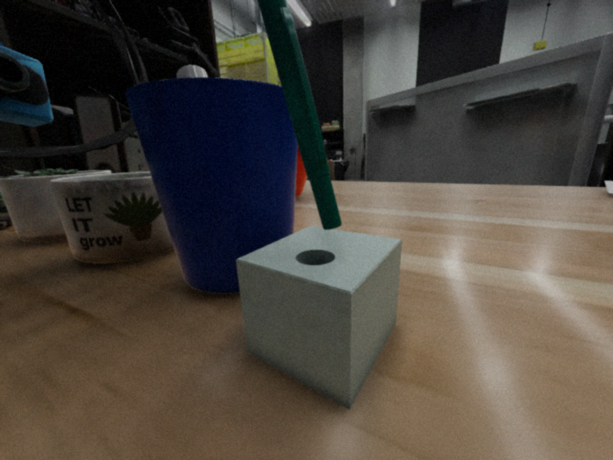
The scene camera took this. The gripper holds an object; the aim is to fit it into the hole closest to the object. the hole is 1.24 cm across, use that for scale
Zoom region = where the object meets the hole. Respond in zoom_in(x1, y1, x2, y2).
zoom_in(230, 90, 430, 290)
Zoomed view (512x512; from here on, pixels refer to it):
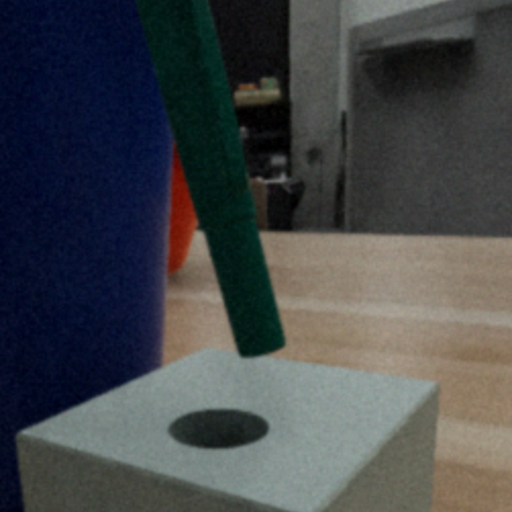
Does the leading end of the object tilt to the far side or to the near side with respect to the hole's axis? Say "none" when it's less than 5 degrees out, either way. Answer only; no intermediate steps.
near side
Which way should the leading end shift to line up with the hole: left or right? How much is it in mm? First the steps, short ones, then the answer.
Leading end at [263, 352], hole at [218, 427]
Gap along the axis ≈ 8.7 mm
Pushed straight in, it lands at [263, 419]
Its miss has a component of 45.5 px right
Scale that way ≈ 8.05 px/mm
Offset = 45.5 / 8.05 = 5.7 mm
=> left, 5.7 mm
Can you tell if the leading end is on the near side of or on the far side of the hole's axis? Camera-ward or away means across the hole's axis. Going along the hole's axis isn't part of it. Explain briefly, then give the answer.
Leading end at [263, 352], hole at [218, 427]
Gap along the axis ≈ 8.7 mm
Pushed straight in, it lands at [263, 419]
Its miss has a component of 7.2 px to the far side
Scale that way ≈ 3.12 px/mm
Offset = 7.2 / 3.12 = 2.3 mm
=> far side
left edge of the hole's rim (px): [168, 428]
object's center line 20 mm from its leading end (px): [220, 190]
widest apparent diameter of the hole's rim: 101 px
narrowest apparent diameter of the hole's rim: 40 px
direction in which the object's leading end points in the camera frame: [0.26, 0.96, 0.12]
